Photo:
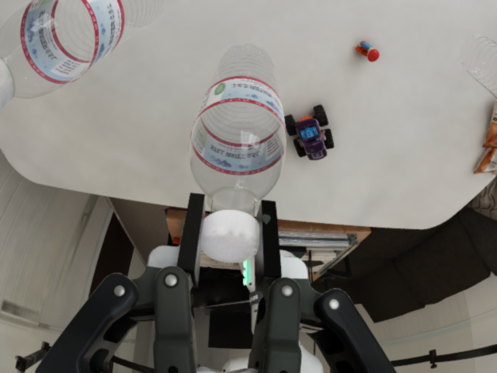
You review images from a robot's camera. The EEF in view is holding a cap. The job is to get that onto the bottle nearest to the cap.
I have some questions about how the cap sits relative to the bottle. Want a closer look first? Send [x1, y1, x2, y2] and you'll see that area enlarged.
[190, 170, 290, 270]
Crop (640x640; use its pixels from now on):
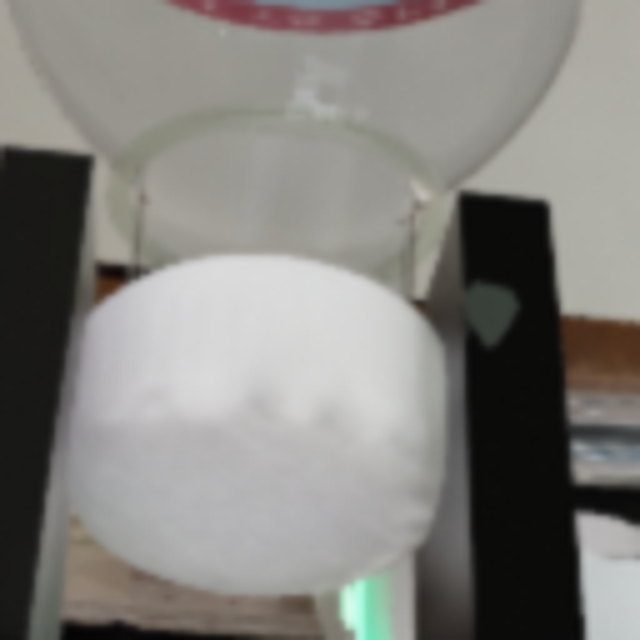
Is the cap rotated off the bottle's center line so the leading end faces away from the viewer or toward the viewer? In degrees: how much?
Away, 10°
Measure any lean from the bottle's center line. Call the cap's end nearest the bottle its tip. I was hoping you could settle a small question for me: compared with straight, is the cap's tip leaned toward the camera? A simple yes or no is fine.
No
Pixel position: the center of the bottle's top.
(268, 322)
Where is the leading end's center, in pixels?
(260, 378)
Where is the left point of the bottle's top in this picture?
(123, 311)
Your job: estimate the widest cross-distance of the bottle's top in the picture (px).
289 px
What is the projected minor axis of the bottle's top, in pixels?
144 px
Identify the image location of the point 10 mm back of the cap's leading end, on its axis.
(255, 489)
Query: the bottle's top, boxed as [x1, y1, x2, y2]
[124, 243, 412, 389]
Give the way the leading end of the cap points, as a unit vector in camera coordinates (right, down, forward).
[-0.01, -0.67, 0.75]
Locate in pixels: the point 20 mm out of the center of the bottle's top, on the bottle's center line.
(253, 562)
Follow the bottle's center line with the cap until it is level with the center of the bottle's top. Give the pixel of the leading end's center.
(265, 311)
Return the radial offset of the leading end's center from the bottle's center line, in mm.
1.6 mm
